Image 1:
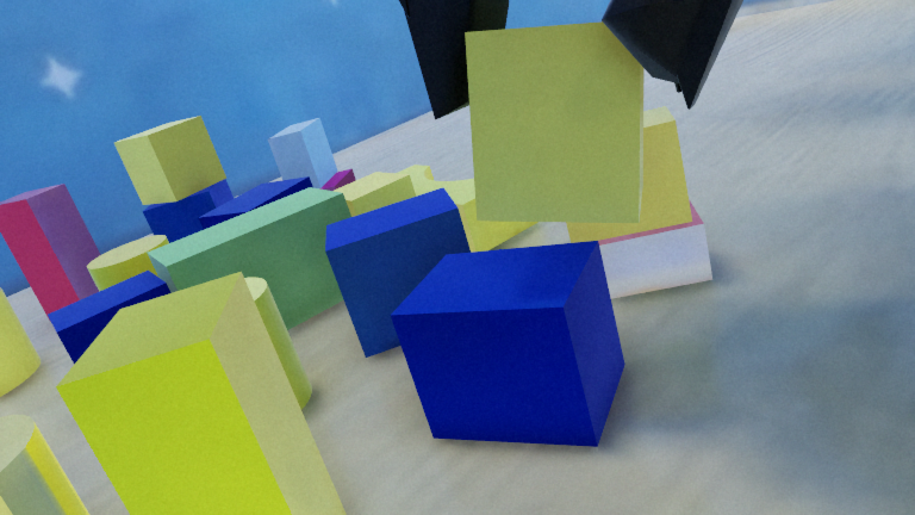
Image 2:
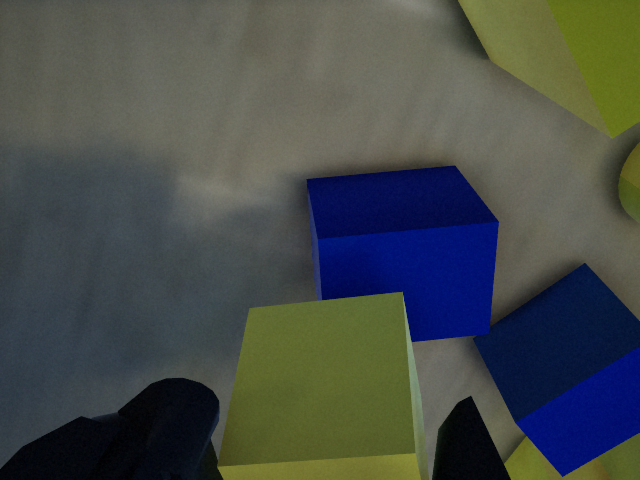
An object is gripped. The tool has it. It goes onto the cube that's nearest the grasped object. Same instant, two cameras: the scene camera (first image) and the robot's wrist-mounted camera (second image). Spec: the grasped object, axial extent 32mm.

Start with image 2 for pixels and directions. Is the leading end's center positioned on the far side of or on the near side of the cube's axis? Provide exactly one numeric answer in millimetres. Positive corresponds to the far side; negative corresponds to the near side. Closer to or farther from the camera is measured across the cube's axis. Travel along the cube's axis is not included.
+2
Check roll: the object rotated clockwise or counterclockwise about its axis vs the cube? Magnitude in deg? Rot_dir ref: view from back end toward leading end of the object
Counterclockwise, 9°
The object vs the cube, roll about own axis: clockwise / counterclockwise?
Counterclockwise
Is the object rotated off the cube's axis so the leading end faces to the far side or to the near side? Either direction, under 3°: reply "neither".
Near side
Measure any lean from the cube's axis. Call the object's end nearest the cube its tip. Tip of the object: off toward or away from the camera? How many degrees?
Toward, 7°
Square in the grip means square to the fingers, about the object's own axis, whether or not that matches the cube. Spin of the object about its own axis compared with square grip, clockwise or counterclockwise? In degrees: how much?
Counterclockwise, 6°
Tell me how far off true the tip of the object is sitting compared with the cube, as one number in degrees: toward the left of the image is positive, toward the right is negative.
-11°
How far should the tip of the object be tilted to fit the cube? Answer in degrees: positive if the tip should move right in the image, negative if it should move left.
-11°
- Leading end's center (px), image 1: (565, 202)
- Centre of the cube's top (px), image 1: (496, 277)
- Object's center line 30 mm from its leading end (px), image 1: (563, 34)
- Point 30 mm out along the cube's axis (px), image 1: (455, 132)
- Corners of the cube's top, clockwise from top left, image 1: (445, 254), (598, 240), (563, 307), (389, 315)
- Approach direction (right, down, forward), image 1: [0.27, 0.89, 0.36]
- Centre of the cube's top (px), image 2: (408, 289)
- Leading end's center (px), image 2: (339, 354)
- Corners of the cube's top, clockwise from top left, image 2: (317, 238), (499, 220), (489, 334), (325, 351)
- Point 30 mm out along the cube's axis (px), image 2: (449, 390)
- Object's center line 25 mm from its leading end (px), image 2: (333, 475)
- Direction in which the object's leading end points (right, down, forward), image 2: [0.06, -0.61, 0.79]
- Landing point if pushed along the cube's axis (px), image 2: (332, 317)
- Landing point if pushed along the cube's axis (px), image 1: (578, 259)
